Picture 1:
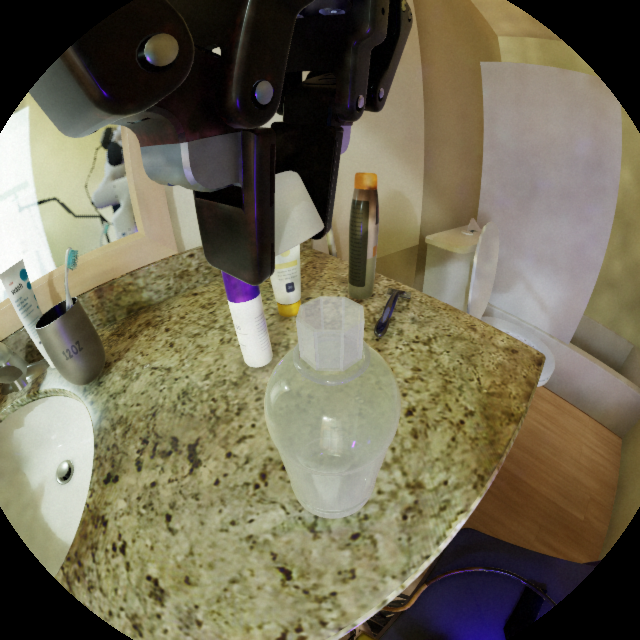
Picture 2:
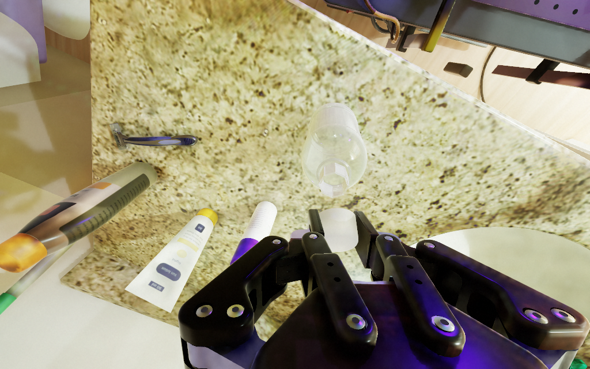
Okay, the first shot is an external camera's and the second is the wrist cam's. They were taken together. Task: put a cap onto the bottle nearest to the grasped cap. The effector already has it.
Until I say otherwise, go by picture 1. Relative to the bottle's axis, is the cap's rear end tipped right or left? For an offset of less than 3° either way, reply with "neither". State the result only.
left
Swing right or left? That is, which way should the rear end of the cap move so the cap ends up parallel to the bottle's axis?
right
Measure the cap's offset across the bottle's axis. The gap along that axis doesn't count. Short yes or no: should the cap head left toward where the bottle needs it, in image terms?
No
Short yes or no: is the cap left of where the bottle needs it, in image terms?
Yes
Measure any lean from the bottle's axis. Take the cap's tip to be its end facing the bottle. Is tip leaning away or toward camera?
toward
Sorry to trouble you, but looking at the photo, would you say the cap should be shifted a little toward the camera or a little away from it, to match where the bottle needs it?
toward
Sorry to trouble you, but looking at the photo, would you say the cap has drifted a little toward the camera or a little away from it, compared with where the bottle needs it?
away
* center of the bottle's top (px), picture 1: [330, 312]
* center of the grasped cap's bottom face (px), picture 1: [281, 245]
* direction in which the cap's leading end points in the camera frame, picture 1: [0.40, 0.80, 0.44]
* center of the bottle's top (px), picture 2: [333, 185]
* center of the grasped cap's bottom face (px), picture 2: [335, 218]
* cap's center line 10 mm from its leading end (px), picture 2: [336, 231]
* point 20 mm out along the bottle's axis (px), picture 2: [334, 200]
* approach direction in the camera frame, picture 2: [0.12, -0.50, 0.86]
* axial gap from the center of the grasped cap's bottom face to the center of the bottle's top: 21 mm
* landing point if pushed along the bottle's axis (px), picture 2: [334, 201]
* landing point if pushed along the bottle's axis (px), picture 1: [289, 306]
